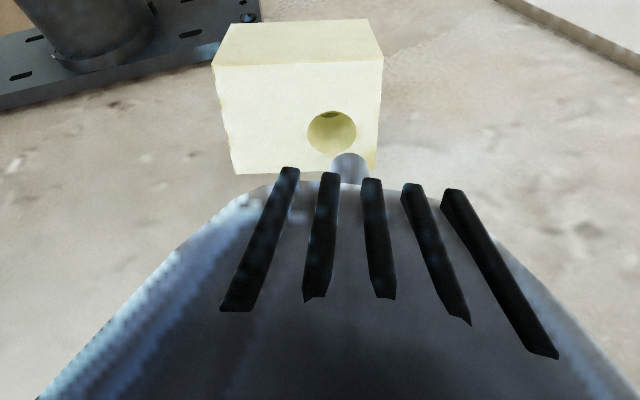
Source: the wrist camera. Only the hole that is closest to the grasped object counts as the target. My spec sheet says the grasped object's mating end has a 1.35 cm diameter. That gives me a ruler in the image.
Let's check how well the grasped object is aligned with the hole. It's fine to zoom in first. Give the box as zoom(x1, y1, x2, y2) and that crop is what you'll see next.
zoom(250, 70, 490, 310)
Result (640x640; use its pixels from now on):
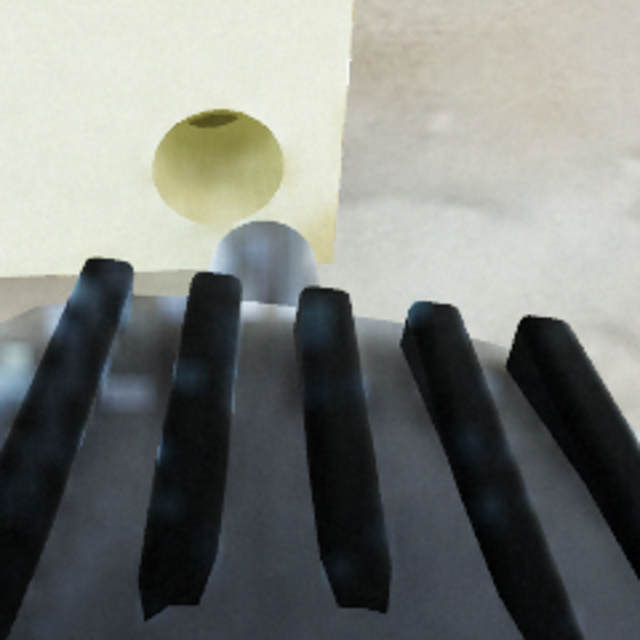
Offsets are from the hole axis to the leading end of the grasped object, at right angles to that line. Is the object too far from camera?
Yes
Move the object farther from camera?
No
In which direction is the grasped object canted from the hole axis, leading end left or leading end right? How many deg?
4° right
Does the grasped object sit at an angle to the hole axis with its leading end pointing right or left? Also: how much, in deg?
4° right
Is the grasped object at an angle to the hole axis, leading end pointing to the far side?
Yes
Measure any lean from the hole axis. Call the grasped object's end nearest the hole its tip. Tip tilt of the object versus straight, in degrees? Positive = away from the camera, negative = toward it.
+14°
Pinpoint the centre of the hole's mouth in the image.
x=218, y=169
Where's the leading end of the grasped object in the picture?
x=263, y=267
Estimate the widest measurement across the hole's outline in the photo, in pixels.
133
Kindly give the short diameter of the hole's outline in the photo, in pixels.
115
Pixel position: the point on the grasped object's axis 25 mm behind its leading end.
x=259, y=374
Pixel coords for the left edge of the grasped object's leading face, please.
x=210, y=272
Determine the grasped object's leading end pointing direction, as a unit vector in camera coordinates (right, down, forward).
[0.08, -0.45, 0.89]
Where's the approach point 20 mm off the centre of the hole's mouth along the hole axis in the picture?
x=229, y=272
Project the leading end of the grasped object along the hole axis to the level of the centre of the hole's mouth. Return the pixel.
x=255, y=216
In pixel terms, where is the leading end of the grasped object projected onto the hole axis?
x=223, y=218
